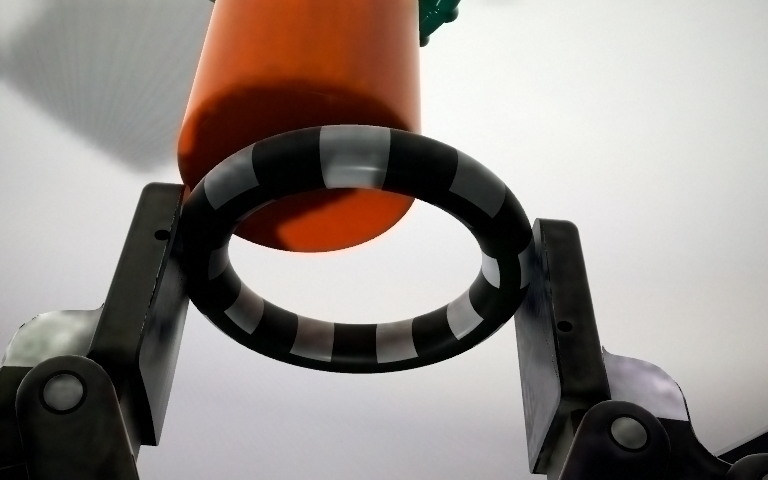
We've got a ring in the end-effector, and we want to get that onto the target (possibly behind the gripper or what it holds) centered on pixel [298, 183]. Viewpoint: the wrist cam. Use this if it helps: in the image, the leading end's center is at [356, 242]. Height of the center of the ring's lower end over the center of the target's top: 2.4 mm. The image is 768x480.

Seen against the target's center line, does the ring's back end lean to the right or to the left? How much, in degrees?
1° right
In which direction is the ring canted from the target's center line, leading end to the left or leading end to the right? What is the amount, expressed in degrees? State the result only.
1° left
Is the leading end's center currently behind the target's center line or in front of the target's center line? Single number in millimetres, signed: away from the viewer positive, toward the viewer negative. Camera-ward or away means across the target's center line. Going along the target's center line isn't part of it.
+11.0
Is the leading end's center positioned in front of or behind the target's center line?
Behind
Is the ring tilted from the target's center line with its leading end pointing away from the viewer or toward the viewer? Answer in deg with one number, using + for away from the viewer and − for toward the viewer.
-1
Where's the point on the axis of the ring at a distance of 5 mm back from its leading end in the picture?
[355, 265]
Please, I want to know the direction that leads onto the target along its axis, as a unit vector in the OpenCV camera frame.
[0.02, -0.76, 0.65]
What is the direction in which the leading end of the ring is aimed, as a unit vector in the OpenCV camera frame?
[0.01, -0.77, 0.64]
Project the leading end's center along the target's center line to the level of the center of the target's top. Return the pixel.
[356, 232]
